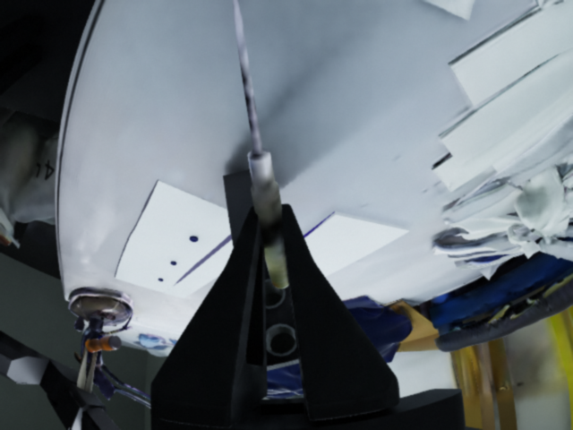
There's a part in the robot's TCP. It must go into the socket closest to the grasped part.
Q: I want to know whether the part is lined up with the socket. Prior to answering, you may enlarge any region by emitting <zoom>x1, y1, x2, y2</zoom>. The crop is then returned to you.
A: <zoom>220, 220, 320, 320</zoom>
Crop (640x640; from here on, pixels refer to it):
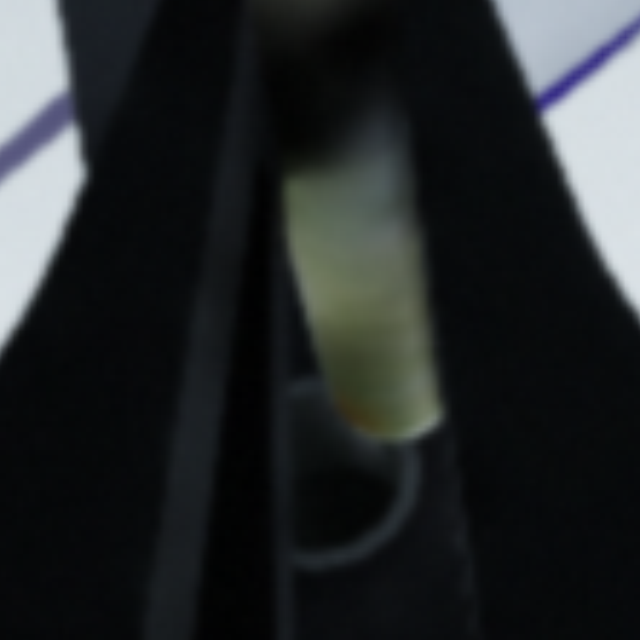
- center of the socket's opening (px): (314, 471)
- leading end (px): (396, 402)
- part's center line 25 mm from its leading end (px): (368, 253)
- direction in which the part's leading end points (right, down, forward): [0.07, 0.66, 0.74]
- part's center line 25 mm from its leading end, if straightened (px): (373, 283)
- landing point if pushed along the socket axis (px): (397, 407)

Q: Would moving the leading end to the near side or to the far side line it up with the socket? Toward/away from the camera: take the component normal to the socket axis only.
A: near side

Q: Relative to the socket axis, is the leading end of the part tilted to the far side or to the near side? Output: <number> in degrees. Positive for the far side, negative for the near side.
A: -6.1

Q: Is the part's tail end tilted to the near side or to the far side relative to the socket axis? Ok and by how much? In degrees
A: 6.1° to the far side
